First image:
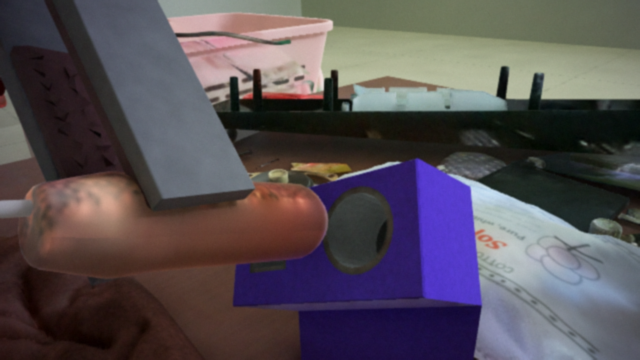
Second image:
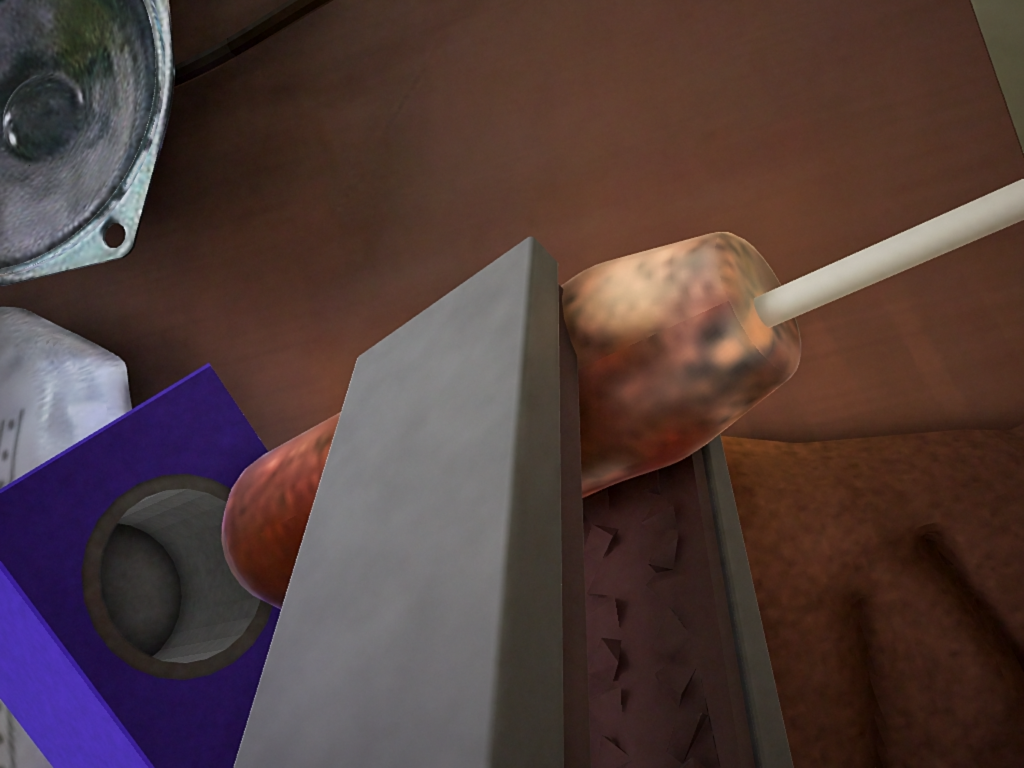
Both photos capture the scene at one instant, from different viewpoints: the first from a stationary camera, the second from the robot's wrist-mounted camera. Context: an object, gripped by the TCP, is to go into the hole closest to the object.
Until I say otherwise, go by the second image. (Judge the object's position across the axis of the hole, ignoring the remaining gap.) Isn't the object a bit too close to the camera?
No
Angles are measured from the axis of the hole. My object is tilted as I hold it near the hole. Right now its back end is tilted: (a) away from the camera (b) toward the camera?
a
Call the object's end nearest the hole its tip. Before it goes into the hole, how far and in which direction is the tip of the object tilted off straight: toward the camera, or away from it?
11° toward the camera
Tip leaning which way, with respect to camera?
Toward the camera.
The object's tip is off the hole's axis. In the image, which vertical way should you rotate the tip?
Up
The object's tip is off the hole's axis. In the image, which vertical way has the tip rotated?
Down
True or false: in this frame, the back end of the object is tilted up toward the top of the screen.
True
